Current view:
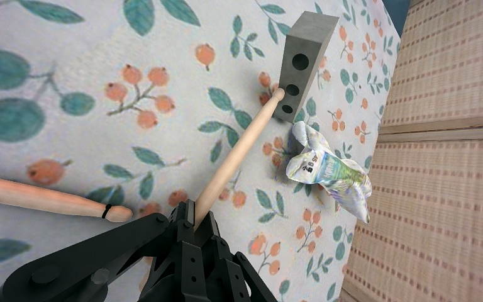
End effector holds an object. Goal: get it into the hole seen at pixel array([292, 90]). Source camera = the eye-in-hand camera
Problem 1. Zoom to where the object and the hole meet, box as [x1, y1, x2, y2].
[240, 50, 340, 150]
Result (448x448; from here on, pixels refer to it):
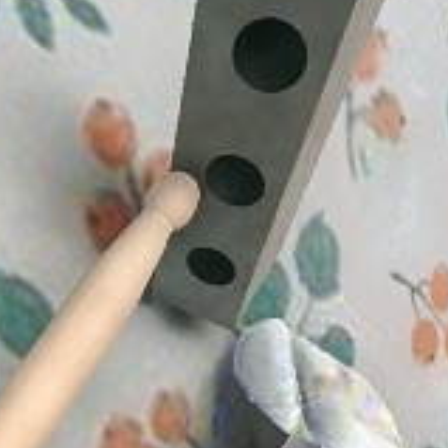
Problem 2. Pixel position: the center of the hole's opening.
(234, 181)
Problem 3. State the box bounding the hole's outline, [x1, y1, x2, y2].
[205, 154, 264, 206]
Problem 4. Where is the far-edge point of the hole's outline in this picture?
(220, 200)
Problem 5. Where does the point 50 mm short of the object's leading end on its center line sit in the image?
(90, 319)
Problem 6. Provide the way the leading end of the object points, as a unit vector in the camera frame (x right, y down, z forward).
[0.55, -0.81, 0.23]
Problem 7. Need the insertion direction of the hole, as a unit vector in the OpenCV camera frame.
[0.54, -0.80, 0.26]
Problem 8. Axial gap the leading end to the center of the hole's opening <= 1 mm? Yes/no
Yes
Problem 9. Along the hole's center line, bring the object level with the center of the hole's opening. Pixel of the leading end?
(186, 179)
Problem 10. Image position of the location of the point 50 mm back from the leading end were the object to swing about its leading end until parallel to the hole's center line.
(91, 316)
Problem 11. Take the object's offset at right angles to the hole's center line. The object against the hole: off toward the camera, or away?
away
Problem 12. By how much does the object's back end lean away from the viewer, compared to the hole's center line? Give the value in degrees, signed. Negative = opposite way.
2
